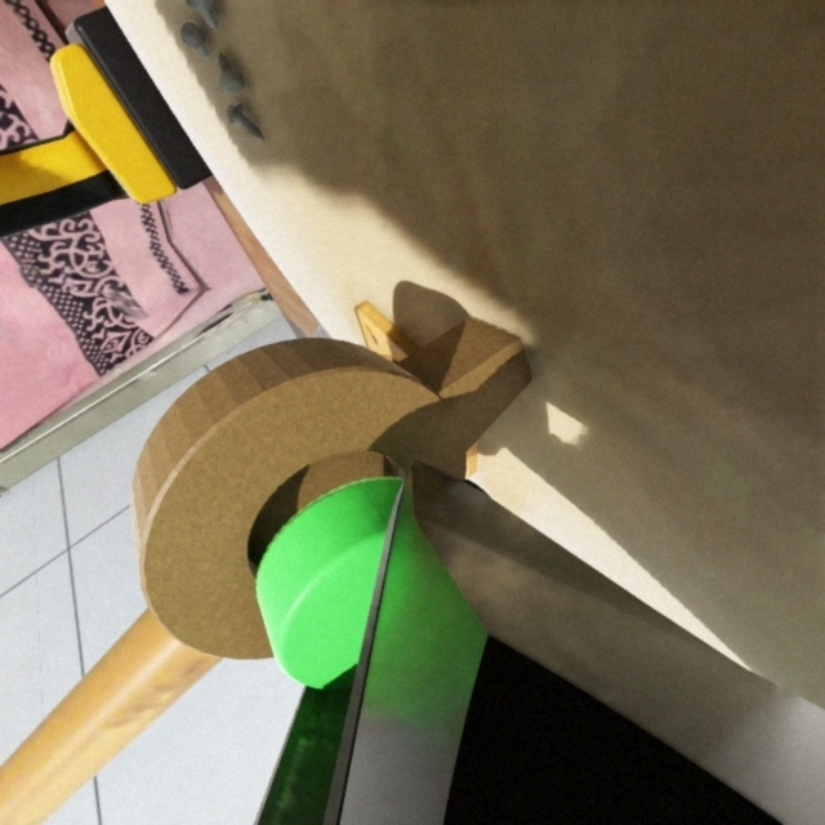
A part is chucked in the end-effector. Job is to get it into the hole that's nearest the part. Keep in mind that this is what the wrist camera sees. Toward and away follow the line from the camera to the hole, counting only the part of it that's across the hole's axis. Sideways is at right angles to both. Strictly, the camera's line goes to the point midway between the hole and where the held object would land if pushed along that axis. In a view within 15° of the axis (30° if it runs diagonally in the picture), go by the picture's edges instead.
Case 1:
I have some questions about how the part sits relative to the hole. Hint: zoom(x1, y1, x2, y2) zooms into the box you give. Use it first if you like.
zoom(20, 290, 460, 730)
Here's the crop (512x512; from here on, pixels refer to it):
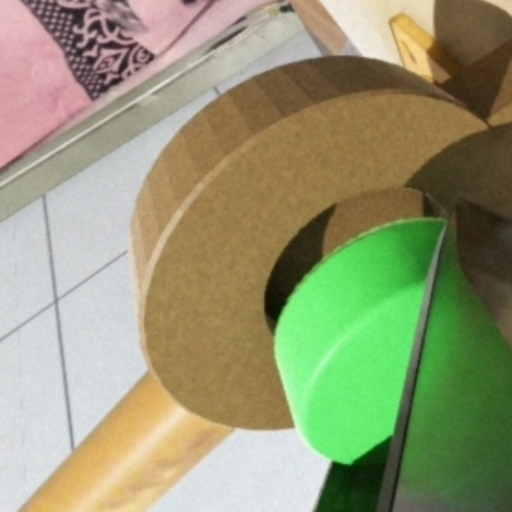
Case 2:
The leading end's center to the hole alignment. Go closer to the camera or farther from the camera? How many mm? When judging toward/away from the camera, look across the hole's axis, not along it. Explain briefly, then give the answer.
Leading end at [393, 312], hole at [368, 276]
Gap along the axis ≈ 13.7 mm
Pushed straight in, it lands at [355, 258]
Its miss has a component of 22.1 px closer to the camera
Scale that way ≈ 4.21 px/mm
Offset = 22.1 / 4.21 = 5.2 mm
=> 5.2 mm farther
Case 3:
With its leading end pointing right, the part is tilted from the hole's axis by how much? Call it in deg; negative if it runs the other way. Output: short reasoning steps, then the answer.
Leading end at [393, 312]
10 mm back along its center line: [422, 367]
If it were straight, that would be at [428, 362]
The difference has a component of 7.6 px left
At about 8.06 px/mm, that's 7.6 / 8.06 = 0.9 mm
Its back end leans asin(0.9 / 10) = 5° that way, so its leading end points right
=> +5
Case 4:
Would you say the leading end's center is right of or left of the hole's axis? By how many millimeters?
0.1 mm left
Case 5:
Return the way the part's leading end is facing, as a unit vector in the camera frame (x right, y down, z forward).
[-0.47, -0.46, 0.76]
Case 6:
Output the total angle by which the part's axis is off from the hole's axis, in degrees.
5
